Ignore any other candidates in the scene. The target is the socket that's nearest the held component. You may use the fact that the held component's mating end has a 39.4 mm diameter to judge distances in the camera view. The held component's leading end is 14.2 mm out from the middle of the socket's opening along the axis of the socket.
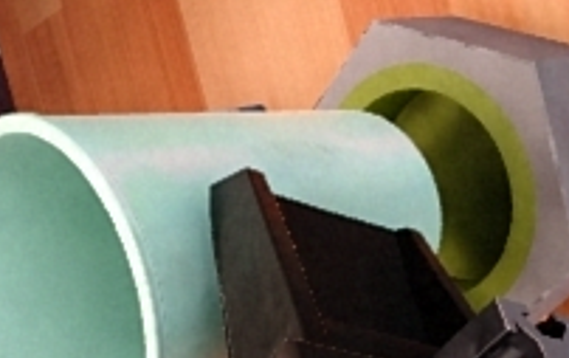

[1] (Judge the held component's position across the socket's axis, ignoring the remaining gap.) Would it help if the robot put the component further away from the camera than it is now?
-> No

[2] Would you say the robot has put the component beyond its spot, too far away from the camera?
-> Yes

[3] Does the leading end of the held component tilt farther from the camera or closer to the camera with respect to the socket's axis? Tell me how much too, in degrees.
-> 1° farther

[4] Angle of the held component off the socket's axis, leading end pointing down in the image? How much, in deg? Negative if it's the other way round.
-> 1
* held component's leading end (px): (360, 210)
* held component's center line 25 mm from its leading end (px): (265, 237)
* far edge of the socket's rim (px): (341, 219)
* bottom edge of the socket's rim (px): (447, 299)
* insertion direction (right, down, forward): [0.67, -0.22, 0.71]
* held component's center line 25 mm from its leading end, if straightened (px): (264, 239)
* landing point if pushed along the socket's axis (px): (406, 196)
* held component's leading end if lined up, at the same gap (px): (371, 210)
